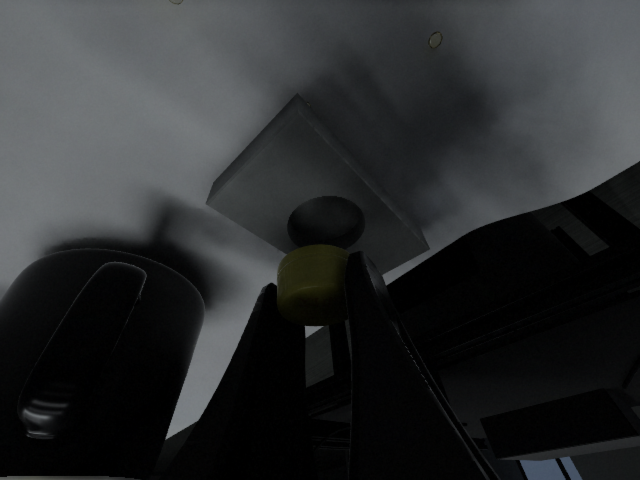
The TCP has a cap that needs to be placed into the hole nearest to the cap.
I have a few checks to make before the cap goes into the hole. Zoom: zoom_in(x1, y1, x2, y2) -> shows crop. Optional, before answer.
zoom_in(240, 170, 400, 330)
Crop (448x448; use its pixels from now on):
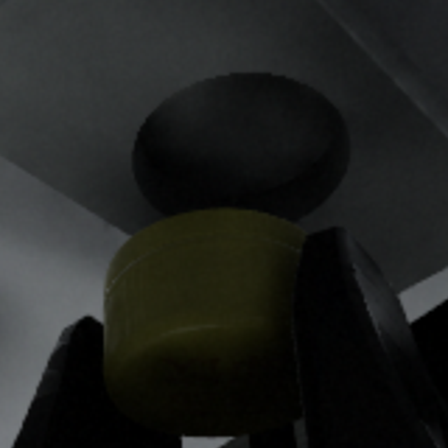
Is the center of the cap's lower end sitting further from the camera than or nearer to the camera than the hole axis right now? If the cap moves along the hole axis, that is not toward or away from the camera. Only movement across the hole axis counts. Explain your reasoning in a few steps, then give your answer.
Leading end at (217, 282), hole at (242, 162)
Gap along the axis ≈ 21.1 mm
Pushed straight in, it lands at (209, 177)
Its miss has a component of 12.4 px further from the camera
Scale that way ≈ 4.58 px/mm
Offset = 12.4 / 4.58 = 2.7 mm
Answer: Further
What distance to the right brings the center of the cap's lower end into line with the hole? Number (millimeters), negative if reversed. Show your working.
Leading end at (217, 282), hole at (242, 162)
Gap along the axis ≈ 21.1 mm
Pushed straight in, it lands at (209, 177)
Its miss has a component of 34.1 px to the left
Scale that way ≈ 6.32 px/mm
Offset = 34.1 / 6.32 = 5.4 mm
Answer: +5.4
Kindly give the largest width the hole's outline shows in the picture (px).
220
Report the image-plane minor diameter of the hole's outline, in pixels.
160
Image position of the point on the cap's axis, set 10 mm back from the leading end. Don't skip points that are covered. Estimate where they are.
(221, 343)
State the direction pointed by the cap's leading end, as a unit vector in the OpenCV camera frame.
[-0.06, -0.73, 0.68]
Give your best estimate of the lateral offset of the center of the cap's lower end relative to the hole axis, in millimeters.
6.0
